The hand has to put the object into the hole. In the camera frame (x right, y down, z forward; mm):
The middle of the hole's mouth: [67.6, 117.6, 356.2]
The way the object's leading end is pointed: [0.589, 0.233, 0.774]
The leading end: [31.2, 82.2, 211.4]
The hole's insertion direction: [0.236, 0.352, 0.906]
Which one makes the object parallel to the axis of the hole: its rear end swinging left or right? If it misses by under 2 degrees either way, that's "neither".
Right
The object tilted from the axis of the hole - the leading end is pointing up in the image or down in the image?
Up
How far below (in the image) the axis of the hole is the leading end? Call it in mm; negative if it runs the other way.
19.5
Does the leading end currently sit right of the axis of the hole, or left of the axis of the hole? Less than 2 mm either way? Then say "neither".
neither
